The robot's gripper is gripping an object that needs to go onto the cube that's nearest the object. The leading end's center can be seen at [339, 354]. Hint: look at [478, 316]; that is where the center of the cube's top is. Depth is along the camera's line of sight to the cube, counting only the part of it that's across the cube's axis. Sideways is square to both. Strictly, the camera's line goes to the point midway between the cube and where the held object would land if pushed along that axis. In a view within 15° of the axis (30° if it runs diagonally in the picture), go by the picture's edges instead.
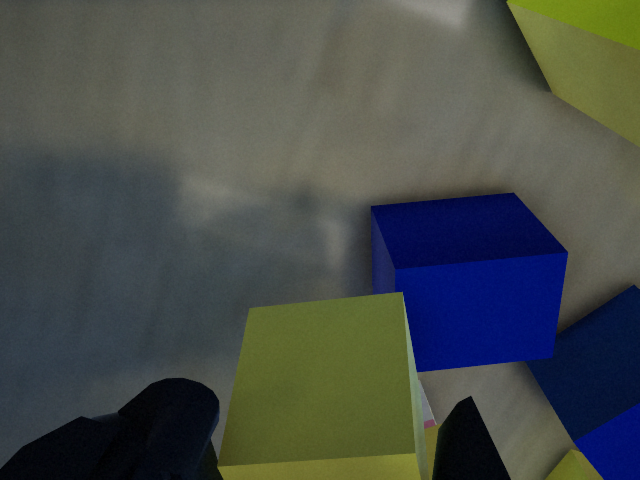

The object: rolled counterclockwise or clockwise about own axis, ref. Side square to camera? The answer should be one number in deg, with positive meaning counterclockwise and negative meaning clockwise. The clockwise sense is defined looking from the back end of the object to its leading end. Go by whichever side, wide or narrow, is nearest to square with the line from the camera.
13
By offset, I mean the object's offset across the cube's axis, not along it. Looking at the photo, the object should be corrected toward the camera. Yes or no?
No
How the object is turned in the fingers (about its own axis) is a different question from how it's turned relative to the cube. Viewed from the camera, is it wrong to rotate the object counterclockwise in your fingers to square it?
Yes
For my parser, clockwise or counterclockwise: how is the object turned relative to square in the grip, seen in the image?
counterclockwise
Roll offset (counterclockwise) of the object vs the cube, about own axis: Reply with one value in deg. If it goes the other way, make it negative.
9
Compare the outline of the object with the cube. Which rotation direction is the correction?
Clockwise
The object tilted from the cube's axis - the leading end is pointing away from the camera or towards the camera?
towards
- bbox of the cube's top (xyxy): [394, 251, 569, 375]
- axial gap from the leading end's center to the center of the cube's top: 12.0 mm
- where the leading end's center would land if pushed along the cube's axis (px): [332, 317]
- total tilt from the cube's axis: 13°
